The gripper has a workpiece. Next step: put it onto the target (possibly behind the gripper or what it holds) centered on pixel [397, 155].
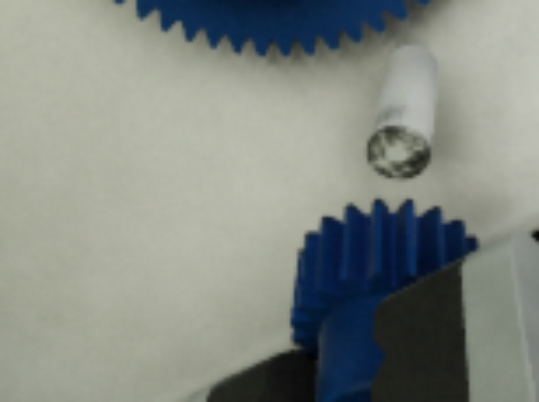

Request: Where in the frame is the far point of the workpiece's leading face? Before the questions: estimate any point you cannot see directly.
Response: (379, 316)
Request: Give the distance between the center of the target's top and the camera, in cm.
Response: 8.2 cm
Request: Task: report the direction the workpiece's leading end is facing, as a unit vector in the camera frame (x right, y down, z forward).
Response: [0.03, -0.75, 0.66]
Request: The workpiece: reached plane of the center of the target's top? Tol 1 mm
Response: no
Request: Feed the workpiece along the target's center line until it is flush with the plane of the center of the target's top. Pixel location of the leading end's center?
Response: (396, 216)
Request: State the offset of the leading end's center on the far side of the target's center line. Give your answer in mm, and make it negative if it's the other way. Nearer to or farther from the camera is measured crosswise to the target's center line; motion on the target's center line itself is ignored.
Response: 9
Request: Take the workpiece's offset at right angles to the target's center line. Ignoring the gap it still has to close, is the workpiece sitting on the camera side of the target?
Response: No
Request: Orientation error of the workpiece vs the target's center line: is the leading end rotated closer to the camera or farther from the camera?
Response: closer
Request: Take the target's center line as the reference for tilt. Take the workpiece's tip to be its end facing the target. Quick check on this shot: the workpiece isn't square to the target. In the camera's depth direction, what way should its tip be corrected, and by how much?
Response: Away from the camera, 6.2°
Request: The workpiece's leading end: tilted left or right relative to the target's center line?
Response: left
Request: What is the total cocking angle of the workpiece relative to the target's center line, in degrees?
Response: 9.2 degrees
